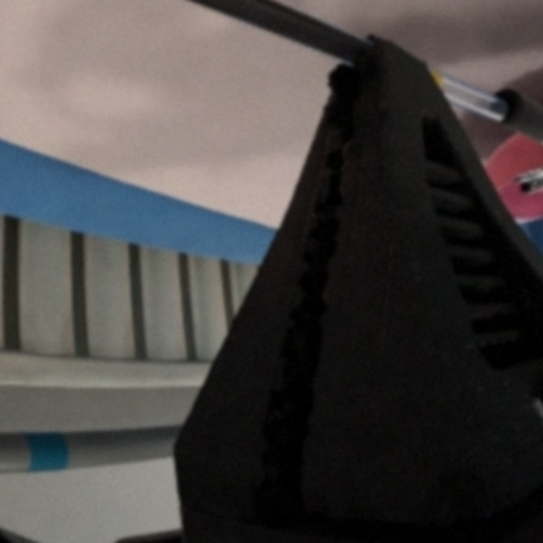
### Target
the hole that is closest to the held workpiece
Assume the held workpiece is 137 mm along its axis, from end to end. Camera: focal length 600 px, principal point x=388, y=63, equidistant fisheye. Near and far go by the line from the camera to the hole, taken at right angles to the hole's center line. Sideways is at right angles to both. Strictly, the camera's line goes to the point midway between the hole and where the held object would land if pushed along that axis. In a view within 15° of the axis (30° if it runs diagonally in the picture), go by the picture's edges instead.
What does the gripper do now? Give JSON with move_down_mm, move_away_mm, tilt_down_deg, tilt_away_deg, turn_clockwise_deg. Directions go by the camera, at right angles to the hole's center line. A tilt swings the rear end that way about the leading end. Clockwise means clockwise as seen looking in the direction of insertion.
{"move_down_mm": -1.9, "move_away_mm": 0.2, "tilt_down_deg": -4, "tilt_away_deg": 3, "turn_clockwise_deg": 0}

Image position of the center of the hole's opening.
x=503, y=104

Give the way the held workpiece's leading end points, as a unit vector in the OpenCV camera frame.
[0.59, 0.25, 0.77]

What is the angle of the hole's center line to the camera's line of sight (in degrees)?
31°

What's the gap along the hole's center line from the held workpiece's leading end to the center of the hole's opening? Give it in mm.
1.3 mm

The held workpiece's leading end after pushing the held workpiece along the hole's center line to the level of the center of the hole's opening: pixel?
x=500, y=111

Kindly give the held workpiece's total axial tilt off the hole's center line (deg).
5°
